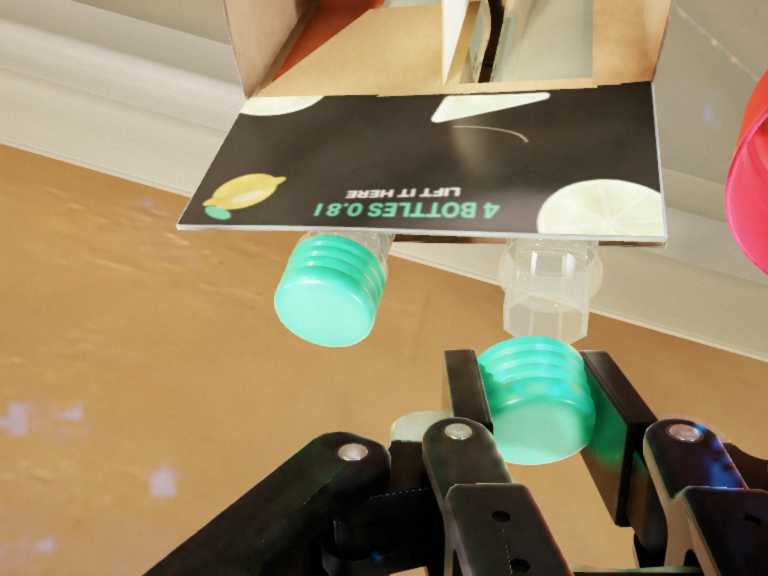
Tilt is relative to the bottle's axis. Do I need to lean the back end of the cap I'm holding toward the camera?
No.
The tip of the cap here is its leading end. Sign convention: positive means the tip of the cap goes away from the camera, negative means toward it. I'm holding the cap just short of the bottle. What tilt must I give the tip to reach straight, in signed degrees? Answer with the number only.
-2
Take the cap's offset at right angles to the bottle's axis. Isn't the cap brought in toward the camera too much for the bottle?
No
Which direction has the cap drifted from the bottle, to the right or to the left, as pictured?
It has drifted to the left.
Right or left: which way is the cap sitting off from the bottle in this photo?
left
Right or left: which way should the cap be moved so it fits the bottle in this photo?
right
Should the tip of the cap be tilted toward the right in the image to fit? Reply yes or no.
yes
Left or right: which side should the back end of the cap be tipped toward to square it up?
Left
